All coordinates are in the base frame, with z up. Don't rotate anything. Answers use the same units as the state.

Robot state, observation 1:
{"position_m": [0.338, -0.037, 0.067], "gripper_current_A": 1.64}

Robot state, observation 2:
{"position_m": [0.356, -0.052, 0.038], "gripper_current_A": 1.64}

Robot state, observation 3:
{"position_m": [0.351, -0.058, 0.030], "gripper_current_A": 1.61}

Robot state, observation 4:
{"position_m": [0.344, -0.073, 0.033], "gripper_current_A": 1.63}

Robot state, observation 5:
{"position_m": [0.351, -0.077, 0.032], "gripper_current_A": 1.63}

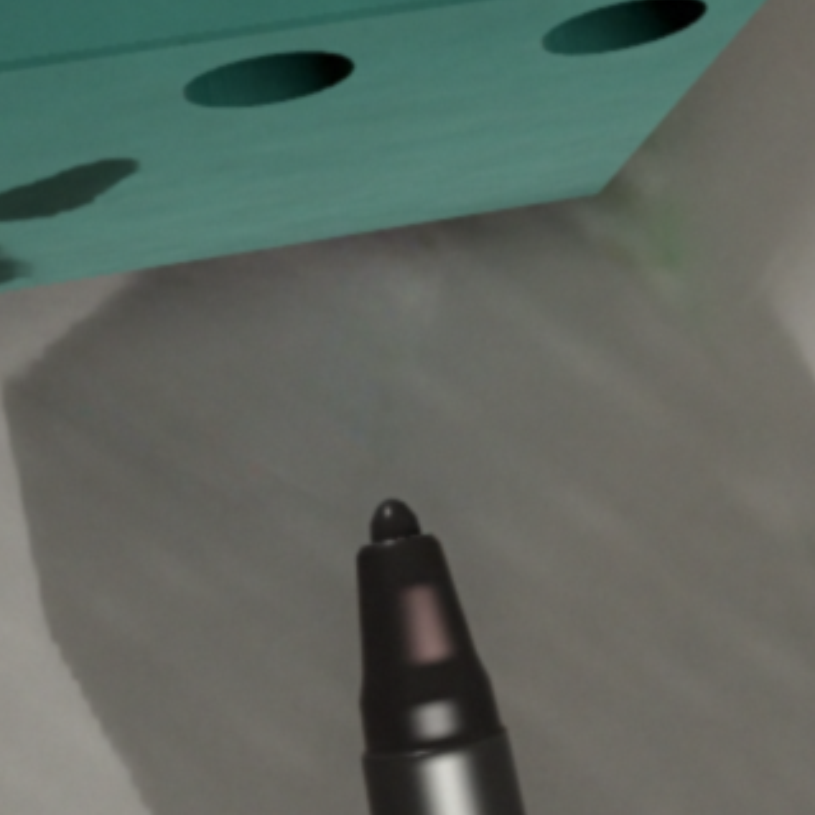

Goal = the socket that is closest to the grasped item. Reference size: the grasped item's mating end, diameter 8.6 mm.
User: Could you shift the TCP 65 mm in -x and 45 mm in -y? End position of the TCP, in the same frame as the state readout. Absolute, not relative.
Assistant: [0.286, -0.122, 0.032]
